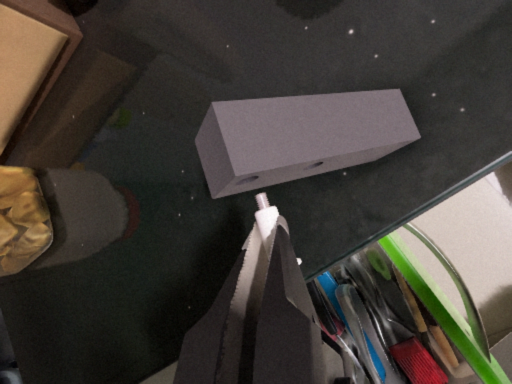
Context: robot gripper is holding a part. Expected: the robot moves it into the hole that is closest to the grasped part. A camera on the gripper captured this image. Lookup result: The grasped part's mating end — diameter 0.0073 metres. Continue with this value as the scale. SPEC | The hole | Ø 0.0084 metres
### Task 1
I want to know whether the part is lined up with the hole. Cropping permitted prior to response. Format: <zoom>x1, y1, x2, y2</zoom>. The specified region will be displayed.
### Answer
<zoom>190, 130, 310, 250</zoom>
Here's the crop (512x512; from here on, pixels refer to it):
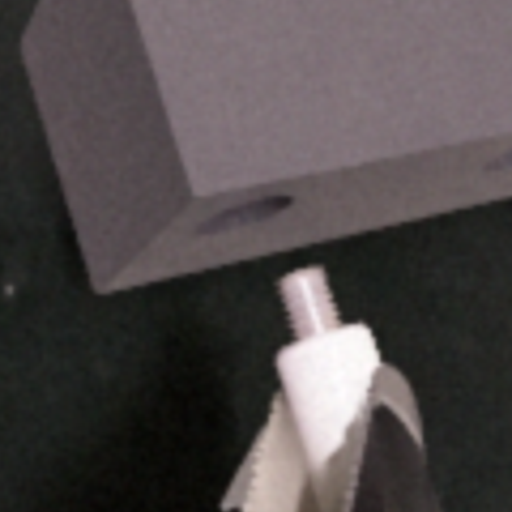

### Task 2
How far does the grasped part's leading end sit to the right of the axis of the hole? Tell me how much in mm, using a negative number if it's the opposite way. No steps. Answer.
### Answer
2.6

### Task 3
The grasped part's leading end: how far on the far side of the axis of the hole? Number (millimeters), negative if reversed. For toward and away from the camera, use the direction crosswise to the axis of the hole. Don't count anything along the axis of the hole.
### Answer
-8.0

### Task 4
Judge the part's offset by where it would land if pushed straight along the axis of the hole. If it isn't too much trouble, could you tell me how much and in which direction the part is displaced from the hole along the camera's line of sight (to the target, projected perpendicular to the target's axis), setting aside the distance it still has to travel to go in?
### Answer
8.0 mm toward the camera
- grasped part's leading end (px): (298, 271)
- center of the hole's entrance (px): (243, 216)
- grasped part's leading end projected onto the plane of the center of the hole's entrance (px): (269, 183)
